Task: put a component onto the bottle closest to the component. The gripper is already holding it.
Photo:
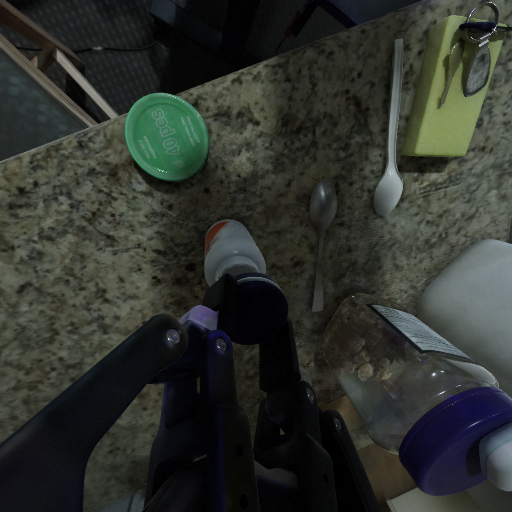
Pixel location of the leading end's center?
(249,302)

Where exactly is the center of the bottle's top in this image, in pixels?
(239,284)

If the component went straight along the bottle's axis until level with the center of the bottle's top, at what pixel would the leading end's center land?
(241,275)

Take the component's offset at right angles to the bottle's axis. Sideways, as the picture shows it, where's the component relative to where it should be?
Too far right

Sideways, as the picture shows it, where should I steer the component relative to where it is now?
Further left

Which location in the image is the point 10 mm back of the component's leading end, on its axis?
(252,312)

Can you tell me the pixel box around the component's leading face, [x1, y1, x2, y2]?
[214, 271, 281, 329]

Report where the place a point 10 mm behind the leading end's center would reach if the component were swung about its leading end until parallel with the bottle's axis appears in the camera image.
(252,312)

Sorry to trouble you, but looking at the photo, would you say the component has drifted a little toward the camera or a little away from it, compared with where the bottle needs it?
toward

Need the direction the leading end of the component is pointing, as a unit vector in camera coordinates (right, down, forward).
[-0.20, -0.38, 0.91]
